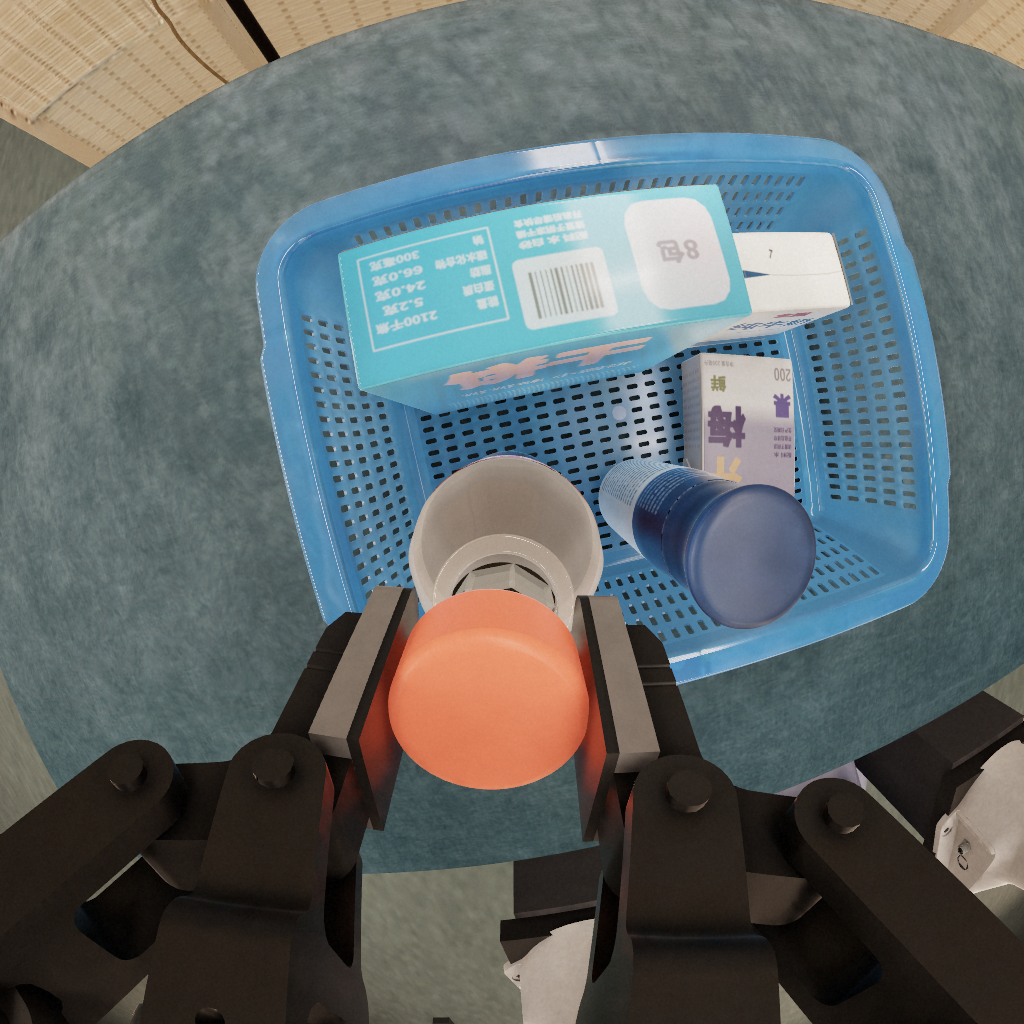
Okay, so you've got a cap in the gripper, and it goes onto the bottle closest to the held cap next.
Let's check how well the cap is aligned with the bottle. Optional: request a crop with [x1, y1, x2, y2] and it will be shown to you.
[350, 550, 590, 790]
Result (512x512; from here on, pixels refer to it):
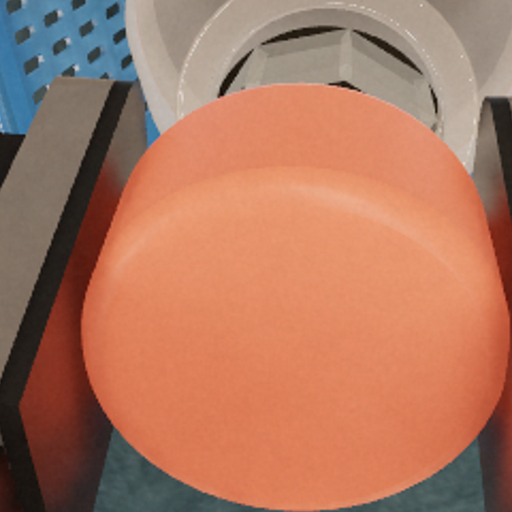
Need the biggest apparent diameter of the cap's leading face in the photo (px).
364
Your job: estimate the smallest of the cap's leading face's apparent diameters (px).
307
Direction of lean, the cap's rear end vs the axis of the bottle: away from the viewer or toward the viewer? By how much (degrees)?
6° away
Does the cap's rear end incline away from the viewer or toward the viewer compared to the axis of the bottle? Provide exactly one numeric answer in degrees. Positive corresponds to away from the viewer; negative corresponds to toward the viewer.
6
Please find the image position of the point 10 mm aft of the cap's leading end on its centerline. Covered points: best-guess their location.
(297, 315)
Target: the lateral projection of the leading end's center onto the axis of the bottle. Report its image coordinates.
(320, 244)
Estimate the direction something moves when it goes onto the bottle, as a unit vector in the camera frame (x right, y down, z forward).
[0.00, -0.14, 0.99]
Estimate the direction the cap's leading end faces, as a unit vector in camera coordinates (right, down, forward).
[-0.01, -0.25, 0.97]
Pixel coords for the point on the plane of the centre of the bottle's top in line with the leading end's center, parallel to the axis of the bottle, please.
(306, 190)
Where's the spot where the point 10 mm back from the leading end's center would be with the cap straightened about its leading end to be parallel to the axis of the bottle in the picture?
(296, 302)
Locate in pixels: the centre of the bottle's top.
(323, 191)
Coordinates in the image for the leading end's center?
(301, 243)
